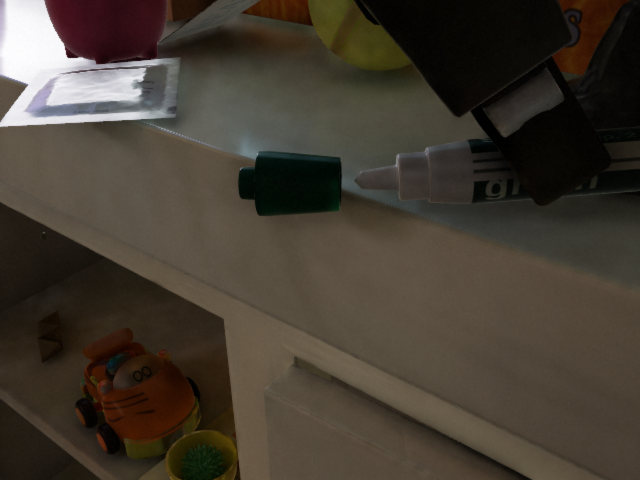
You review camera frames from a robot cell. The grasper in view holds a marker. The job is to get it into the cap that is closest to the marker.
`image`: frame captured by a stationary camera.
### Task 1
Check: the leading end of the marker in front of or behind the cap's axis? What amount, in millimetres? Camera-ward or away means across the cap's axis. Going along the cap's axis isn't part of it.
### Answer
Unclear from this view: somewhere between 21.0 mm in front and 4.0 mm behind. I'd look again from closer, or from another side.

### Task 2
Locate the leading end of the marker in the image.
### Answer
[354, 180]

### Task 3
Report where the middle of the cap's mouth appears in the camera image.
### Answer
[340, 184]

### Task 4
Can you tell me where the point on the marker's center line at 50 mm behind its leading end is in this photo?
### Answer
[538, 166]

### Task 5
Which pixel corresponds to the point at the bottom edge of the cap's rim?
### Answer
[340, 208]

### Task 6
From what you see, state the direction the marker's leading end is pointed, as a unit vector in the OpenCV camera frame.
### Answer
[-1.00, 0.07, 0.05]

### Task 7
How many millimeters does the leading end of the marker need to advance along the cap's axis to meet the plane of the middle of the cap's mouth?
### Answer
3.9 mm

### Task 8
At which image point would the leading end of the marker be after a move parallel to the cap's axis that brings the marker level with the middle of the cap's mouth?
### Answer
[339, 180]

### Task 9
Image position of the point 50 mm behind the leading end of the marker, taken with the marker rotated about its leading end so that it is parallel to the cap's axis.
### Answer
[539, 183]
